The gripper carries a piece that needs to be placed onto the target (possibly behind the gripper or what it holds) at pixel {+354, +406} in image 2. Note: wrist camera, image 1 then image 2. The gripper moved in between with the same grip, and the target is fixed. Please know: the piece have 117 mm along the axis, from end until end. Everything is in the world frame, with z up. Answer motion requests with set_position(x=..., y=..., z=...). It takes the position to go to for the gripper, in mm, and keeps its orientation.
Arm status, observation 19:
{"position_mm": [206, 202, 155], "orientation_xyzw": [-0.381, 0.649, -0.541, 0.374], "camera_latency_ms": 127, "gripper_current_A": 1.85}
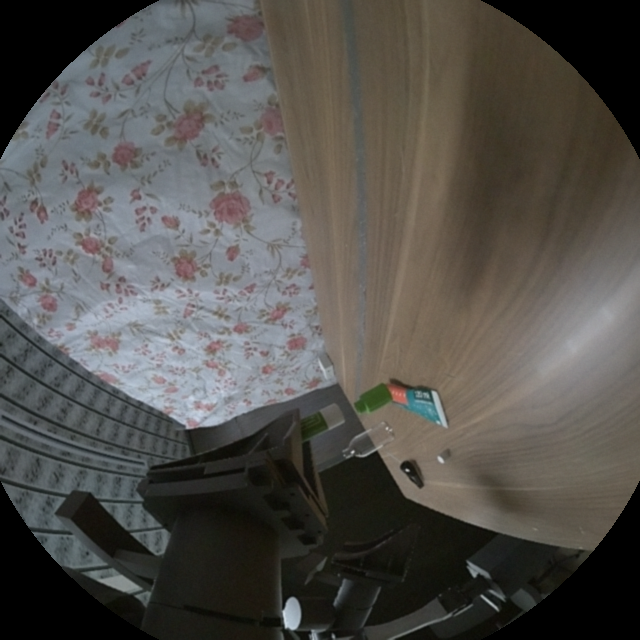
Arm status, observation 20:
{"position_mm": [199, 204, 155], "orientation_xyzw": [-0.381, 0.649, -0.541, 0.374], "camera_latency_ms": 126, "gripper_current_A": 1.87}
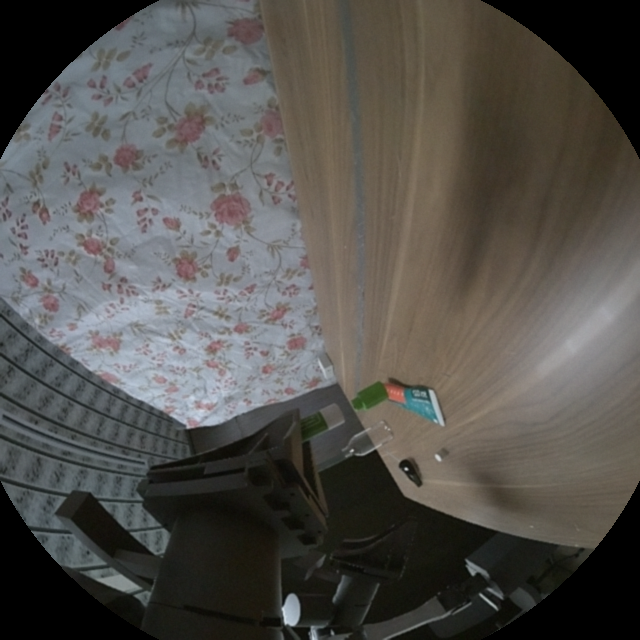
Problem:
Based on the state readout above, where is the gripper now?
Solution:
[199, 204, 155]
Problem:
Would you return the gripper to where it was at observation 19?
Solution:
set_position(x=206, y=202, z=155)
